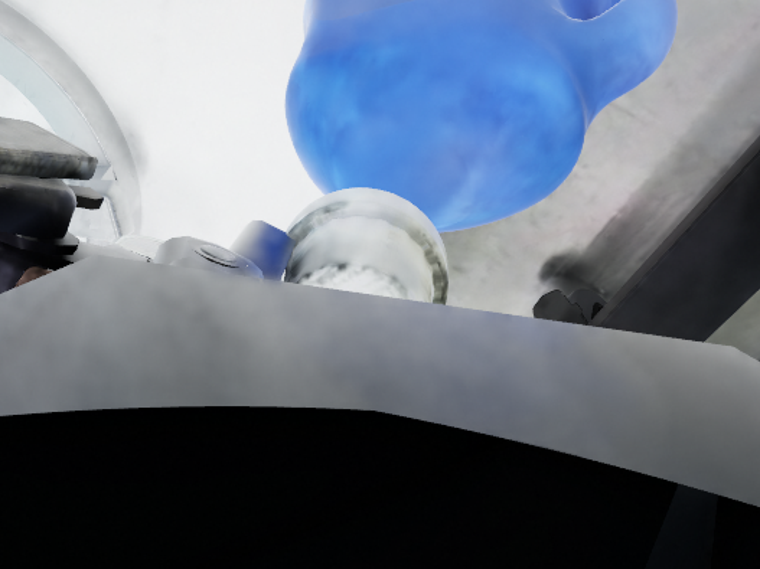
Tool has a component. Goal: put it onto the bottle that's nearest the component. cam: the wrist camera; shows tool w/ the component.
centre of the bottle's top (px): [420, 182]
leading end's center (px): [362, 269]
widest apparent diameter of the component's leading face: 171 px
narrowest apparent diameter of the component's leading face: 159 px
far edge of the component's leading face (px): [336, 343]
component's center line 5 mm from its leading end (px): [359, 281]
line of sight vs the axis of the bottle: 35°
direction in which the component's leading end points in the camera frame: [0.08, -0.40, 0.91]
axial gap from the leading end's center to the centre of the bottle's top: 25 mm
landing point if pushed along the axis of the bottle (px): [398, 177]
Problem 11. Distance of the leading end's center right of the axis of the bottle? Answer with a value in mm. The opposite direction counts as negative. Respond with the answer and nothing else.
-4
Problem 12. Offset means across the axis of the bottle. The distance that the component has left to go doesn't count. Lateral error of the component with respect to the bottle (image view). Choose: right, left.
Left
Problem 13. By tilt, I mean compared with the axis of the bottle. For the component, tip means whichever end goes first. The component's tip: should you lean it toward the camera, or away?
toward
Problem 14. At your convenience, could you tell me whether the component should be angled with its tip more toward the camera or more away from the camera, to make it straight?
Toward
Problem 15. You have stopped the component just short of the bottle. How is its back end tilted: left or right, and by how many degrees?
Right, 4°
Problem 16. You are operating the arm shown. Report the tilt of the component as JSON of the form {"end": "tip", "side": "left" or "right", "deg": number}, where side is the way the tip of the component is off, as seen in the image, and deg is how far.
{"end": "tip", "side": "left", "deg": 4}
